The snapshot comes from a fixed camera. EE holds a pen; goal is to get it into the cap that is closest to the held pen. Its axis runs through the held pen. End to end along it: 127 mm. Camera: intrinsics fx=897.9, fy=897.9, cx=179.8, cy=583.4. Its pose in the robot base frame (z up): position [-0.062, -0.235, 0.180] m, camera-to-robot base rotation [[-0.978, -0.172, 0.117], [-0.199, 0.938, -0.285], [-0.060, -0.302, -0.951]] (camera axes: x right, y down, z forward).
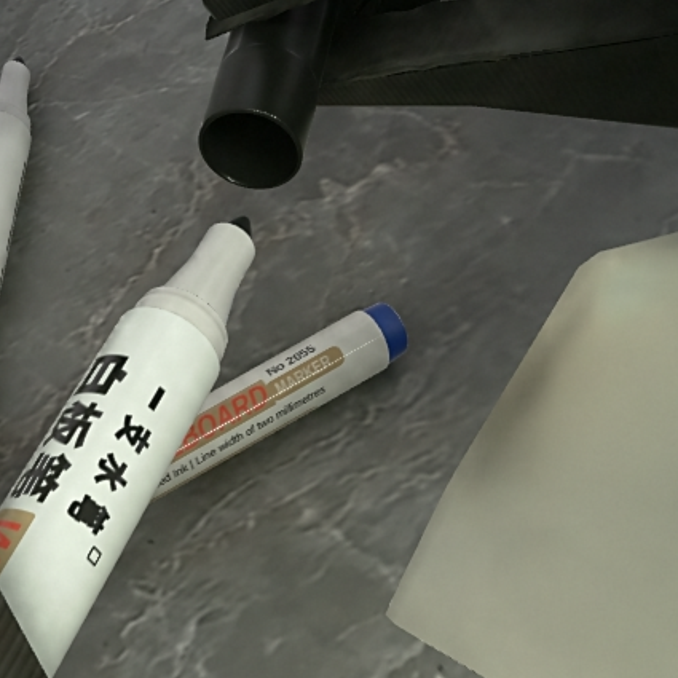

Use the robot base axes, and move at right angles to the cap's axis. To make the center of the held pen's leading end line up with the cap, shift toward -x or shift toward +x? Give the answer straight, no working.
+x
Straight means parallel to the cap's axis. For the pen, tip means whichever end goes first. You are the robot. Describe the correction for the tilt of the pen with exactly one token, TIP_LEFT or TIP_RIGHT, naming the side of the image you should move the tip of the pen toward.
TIP_LEFT
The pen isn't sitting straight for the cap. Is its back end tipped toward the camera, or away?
Toward
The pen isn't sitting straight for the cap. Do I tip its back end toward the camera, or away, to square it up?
Away
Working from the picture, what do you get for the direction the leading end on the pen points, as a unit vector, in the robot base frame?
[-0.23, -0.96, -0.14]
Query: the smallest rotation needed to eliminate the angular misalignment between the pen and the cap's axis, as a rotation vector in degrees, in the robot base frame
[-9, 1, 11]
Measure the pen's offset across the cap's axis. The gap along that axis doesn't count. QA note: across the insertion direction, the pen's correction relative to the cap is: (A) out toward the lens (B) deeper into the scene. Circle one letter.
A
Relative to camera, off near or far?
Far
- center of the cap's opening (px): (249, 151)
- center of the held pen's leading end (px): (246, 219)
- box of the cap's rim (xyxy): [204, 114, 295, 185]
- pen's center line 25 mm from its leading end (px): (164, 356)
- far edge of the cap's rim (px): (241, 183)
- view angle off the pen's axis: 46°
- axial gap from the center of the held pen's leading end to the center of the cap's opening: 8.3 mm
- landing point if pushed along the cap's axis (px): (259, 167)
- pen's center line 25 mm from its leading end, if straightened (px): (201, 385)
